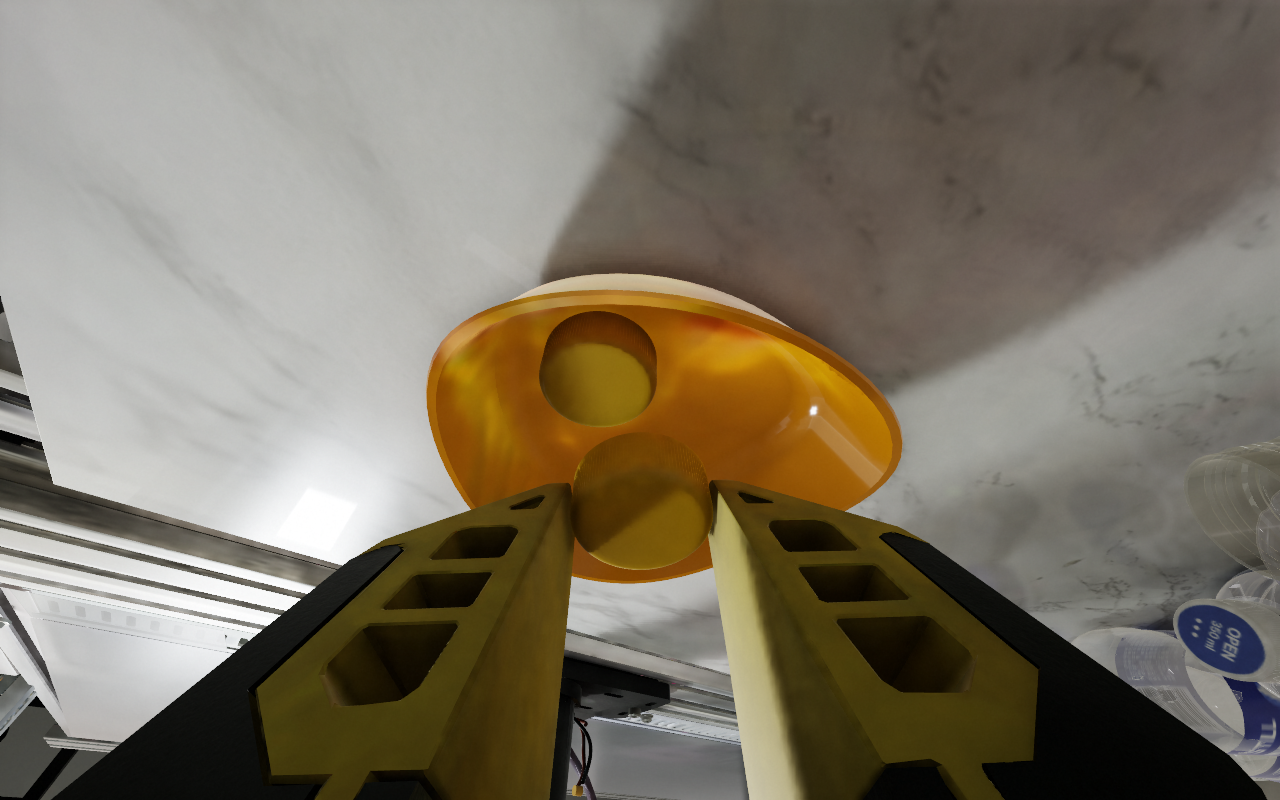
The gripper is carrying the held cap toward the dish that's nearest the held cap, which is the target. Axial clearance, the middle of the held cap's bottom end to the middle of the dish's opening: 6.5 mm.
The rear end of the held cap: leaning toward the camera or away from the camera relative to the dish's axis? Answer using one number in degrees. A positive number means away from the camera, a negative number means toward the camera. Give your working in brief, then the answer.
If it were straight, the held cap would be seen about 53° from end-on
It's seen about 42° from end-on
Its rear end leans 53 - 42 = 11° toward the camera, so its leading end points away from the camera
=> -11
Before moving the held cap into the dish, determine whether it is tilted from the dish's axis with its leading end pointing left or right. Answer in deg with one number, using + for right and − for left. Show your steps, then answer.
Leading end at (640, 485)
10 mm back along its center line: (641, 518)
If it were straight, that would be at (640, 524)
The difference has a component of 1.3 px right
At about 4.78 px/mm, that's 1.3 / 4.78 = 0.3 mm
Its rear end leans asin(0.3 / 10) = 2° that way, so its leading end points left
=> -2
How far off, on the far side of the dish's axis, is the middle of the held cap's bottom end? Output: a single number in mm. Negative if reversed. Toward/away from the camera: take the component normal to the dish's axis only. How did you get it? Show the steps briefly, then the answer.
Leading end at (640, 485), dish at (658, 479)
Gap along the axis ≈ 6.5 mm
Pushed straight in, it lands at (640, 463)
Its miss has a component of 16.1 px toward the camera
Scale that way ≈ 2.61 px/mm
Offset = 16.1 / 2.61 = 6.2 mm
=> -6.2
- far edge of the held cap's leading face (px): (642, 532)
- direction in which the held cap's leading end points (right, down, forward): [-0.02, -0.51, 0.86]
